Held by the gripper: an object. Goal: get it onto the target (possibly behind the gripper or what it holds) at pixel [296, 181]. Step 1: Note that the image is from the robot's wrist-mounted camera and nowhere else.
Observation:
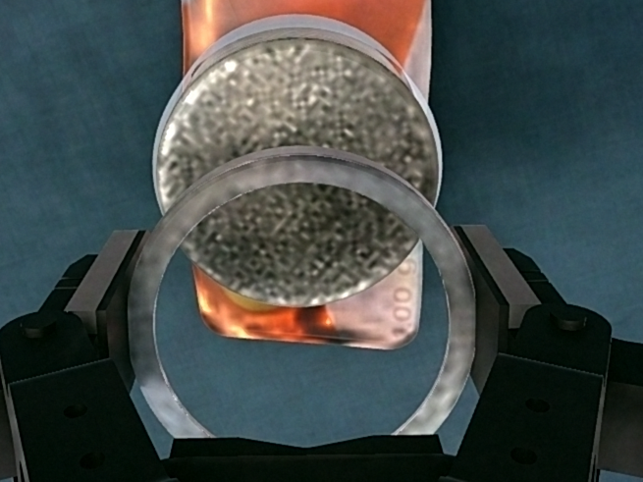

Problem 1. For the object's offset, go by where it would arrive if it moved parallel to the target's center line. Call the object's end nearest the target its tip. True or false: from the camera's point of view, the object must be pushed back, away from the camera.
False
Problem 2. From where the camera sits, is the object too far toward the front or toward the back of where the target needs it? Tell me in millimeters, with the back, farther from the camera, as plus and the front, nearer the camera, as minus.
+20.9 mm
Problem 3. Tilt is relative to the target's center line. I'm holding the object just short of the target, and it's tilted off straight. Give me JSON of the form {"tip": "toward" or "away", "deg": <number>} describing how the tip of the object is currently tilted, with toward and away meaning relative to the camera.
{"tip": "away", "deg": 7}
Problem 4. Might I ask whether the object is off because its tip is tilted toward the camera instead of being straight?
No
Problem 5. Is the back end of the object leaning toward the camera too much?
Yes
